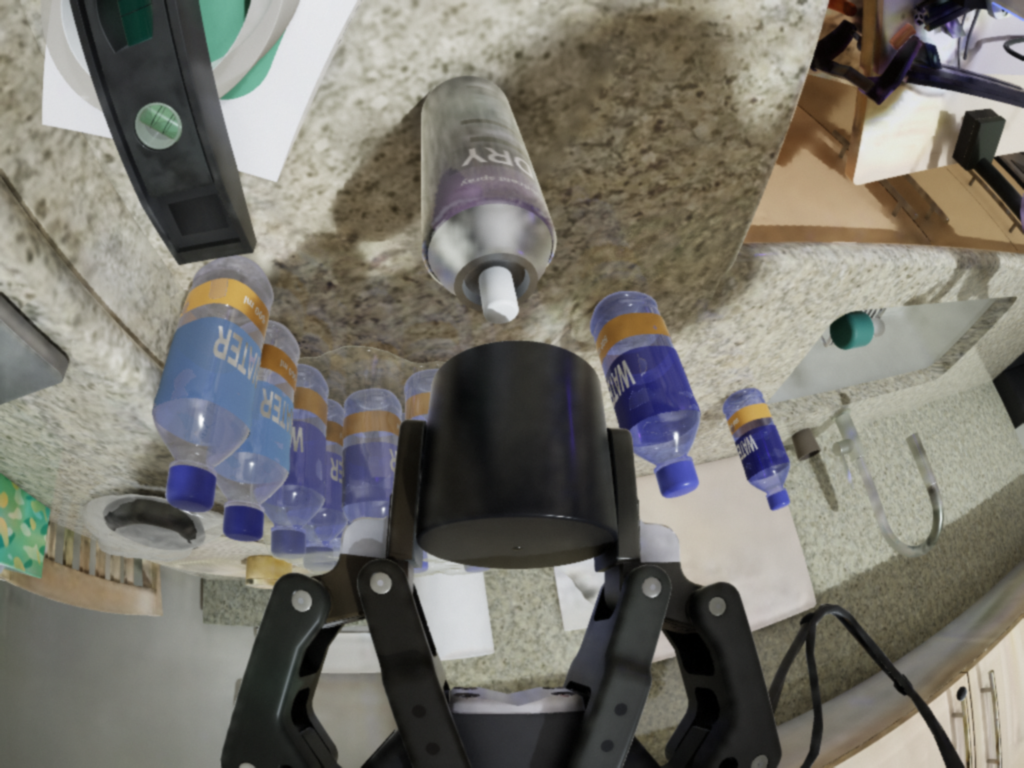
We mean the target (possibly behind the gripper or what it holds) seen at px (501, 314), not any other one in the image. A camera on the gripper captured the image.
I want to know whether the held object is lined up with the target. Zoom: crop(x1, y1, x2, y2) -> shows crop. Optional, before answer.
crop(350, 250, 630, 530)
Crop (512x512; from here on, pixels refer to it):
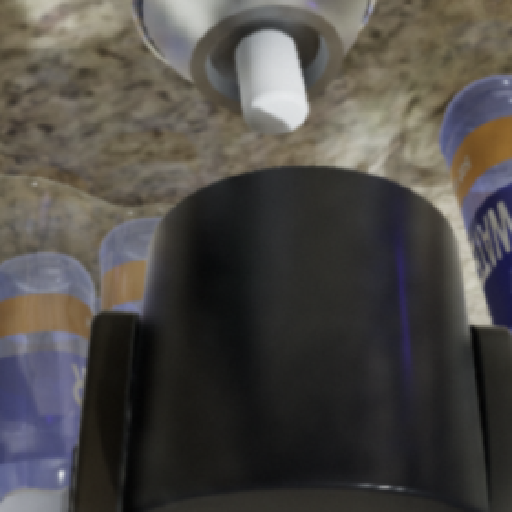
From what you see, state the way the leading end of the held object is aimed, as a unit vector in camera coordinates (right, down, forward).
[0.00, -0.81, 0.58]
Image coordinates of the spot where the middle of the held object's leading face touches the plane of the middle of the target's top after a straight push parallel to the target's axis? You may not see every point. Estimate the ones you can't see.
[278, 126]
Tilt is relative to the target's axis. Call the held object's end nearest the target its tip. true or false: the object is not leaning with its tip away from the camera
false
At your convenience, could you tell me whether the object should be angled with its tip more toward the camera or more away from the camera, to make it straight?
Toward
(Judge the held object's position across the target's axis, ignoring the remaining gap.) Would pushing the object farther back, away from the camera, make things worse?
Yes
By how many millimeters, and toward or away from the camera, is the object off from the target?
2.5 mm away from the camera.
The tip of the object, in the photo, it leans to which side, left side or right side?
right
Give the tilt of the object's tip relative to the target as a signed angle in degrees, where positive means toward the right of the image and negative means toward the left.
+8°
